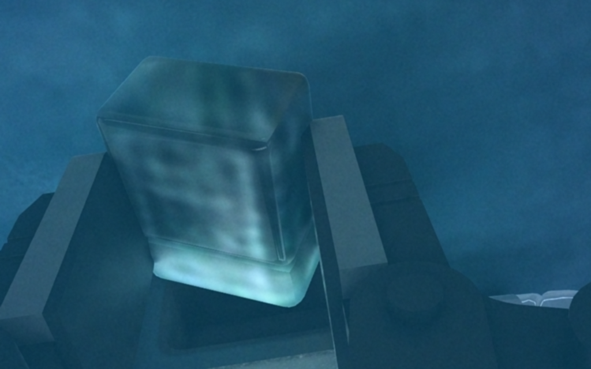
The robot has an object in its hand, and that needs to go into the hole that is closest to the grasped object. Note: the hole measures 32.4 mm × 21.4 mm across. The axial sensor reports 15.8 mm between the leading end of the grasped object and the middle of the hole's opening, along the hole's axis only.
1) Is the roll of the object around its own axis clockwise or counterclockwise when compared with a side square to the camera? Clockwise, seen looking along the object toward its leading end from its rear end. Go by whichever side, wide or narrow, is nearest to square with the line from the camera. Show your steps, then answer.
Across its leading end, its midline runs from x=172, y=246 to x=314, y=277
Square to the camera, that would run from x=164, y=280 to x=315, y=242
So it's rolled about 33° clockwise
Answer: clockwise
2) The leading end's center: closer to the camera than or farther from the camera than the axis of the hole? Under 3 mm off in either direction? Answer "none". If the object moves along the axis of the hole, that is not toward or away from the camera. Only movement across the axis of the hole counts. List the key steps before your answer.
Leading end at x=241, y=261, hole at x=250, y=300
Gap along the axis ≈ 15.8 mm
Pushed straight in, it lands at x=255, y=327
Its miss has a component of 27.5 px closer to the camera
Scale that way ≈ 3.51 px/mm
Offset = 27.5 / 3.51 = 7.8 mm
Answer: closer
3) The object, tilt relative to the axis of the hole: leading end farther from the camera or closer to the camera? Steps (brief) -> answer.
Leading end at x=241, y=261
30 mm back along its center line: x=208, y=126
If it were straight, that would be at x=206, y=105
The difference has a component of 17.2 px closer to the camera
At about 2.79 px/mm, that's 17.2 / 2.79 = 6.2 mm
Its rear end leans asin(6.2 / 30) = 12° that way, so its leading end points farther from the camera
Answer: farther
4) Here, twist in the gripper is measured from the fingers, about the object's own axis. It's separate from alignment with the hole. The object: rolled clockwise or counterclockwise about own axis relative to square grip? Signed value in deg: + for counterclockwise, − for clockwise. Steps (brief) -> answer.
Across its leading end, its midline runs from x=172, y=246 to x=314, y=277
Square in the fingers, that would run from x=164, y=271 to x=318, y=251
So it's rolled about 24° clockwise
Answer: -24
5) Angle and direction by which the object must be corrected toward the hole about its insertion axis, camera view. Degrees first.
26° counterclockwise
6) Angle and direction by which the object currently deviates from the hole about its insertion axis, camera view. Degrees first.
26° clockwise
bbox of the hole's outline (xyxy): [163, 254, 339, 352]
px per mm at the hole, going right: 5.1
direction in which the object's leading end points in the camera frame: [0.10, 0.72, 0.68]
